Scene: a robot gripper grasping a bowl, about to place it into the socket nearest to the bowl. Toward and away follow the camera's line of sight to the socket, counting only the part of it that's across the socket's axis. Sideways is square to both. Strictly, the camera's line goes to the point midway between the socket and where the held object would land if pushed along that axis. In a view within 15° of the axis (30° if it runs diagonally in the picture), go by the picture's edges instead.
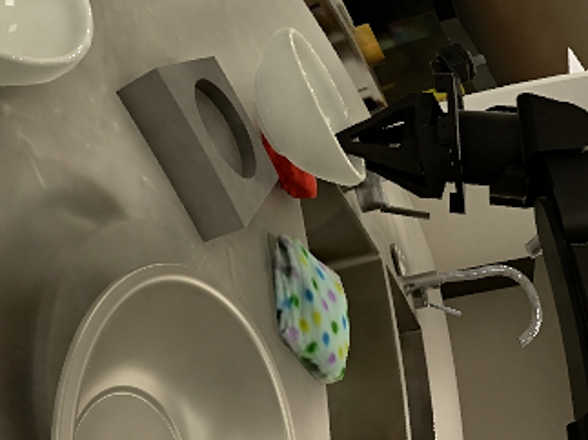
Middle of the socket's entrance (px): [227, 127]
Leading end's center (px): [269, 126]
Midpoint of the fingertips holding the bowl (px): [335, 145]
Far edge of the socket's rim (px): [243, 121]
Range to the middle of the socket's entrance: 38.4 cm
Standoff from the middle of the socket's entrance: 24.6 mm
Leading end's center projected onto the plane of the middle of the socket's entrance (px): [240, 138]
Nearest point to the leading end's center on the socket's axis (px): [257, 114]
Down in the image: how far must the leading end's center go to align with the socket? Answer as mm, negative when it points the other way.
-11.2
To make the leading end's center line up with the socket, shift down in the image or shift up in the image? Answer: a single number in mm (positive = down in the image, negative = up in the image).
-11.2
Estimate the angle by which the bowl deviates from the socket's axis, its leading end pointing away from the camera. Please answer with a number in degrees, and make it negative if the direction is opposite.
+1
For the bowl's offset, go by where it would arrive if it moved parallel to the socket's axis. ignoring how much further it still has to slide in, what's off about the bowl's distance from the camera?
it's too far
